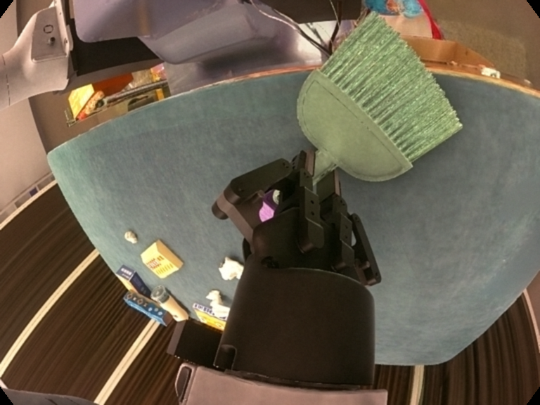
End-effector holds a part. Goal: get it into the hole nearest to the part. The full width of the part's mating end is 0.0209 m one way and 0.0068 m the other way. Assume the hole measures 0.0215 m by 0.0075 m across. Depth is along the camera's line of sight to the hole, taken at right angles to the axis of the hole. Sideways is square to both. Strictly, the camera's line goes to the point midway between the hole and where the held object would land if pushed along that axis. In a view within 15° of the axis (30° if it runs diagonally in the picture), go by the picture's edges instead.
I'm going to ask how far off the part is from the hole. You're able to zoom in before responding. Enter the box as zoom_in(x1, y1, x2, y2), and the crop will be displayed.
zoom_in(230, 140, 330, 240)
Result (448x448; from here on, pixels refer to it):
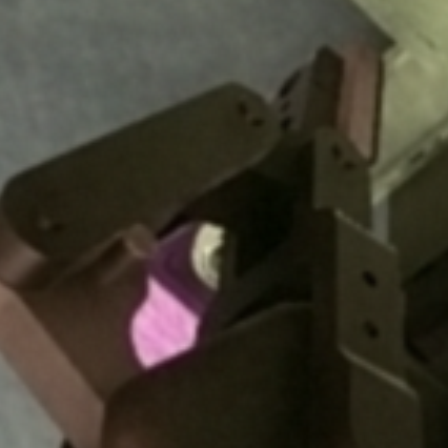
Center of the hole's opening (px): [200, 289]
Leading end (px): [211, 277]
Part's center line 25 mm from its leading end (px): [277, 221]
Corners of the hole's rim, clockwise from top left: [171, 250], [239, 309], [229, 328], [160, 267]
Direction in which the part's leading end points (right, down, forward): [-0.57, 0.50, 0.65]
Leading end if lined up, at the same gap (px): [202, 287]
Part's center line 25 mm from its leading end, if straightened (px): [277, 219]
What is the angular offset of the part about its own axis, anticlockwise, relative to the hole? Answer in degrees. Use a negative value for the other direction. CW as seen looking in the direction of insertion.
12
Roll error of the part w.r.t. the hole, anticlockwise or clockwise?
Anticlockwise
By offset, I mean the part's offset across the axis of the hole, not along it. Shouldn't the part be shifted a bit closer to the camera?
Yes
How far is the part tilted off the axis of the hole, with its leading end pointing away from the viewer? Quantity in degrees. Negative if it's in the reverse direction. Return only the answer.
1
